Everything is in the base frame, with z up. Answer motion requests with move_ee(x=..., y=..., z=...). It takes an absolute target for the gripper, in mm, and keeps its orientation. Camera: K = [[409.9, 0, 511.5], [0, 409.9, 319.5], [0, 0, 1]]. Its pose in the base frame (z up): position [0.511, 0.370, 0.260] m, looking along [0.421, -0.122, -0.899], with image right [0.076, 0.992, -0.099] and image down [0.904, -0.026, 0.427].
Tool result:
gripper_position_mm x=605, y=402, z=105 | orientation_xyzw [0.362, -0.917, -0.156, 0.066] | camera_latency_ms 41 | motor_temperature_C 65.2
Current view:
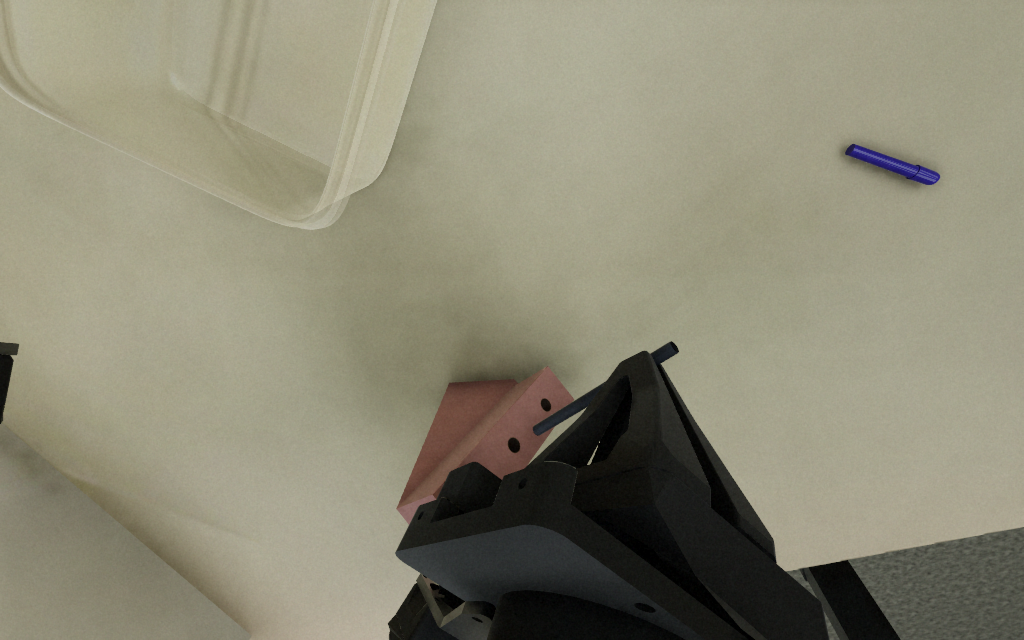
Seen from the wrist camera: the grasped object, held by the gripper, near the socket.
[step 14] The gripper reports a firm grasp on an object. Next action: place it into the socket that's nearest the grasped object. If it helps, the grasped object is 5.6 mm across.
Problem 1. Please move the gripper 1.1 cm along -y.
move_ee(x=605, y=391, z=105)

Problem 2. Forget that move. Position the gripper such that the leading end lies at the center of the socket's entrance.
move_ee(x=624, y=388, z=95)
